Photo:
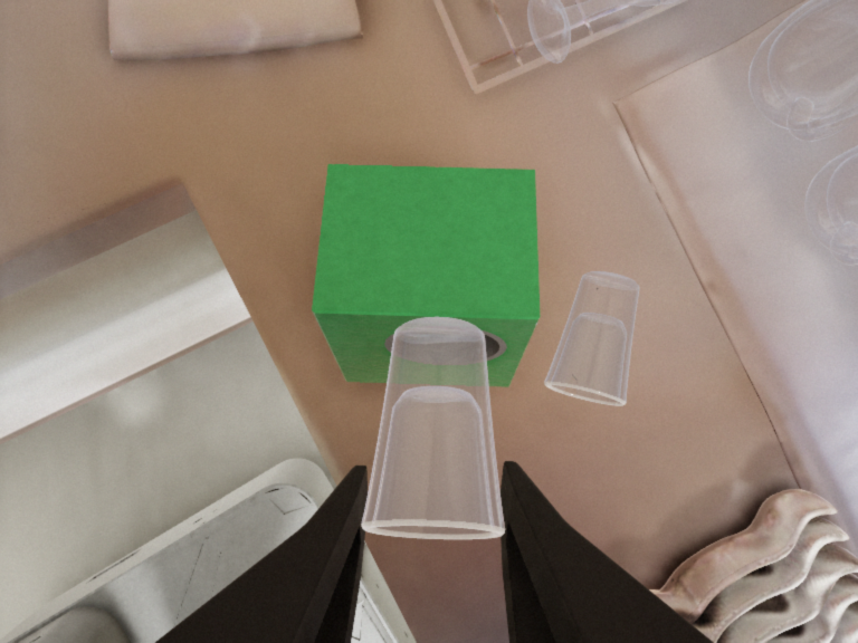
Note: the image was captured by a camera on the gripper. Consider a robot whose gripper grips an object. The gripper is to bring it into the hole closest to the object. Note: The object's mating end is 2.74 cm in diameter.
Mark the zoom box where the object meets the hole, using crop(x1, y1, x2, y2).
crop(190, 243, 590, 643)
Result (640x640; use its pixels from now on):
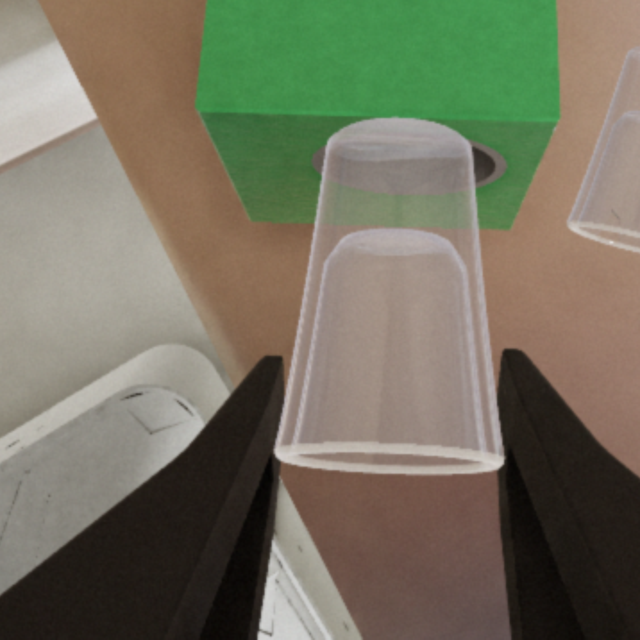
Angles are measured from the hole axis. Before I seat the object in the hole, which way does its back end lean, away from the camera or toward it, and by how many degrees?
Toward the camera, by 3 degrees.
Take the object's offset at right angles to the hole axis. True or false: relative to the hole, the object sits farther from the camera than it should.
False
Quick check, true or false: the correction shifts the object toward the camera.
False
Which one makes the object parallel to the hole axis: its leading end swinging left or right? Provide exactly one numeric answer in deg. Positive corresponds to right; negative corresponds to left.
0
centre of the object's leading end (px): [399, 145]
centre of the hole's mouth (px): [408, 166]
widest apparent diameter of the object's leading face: 145 px
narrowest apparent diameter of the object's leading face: 57 px
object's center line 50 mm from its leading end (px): [389, 457]
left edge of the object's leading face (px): [326, 143]
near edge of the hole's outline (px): [410, 135]
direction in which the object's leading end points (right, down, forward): [0.04, -0.91, 0.41]
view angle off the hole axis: 71 degrees
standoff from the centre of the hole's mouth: 1.6 mm
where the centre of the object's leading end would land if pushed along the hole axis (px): [399, 136]
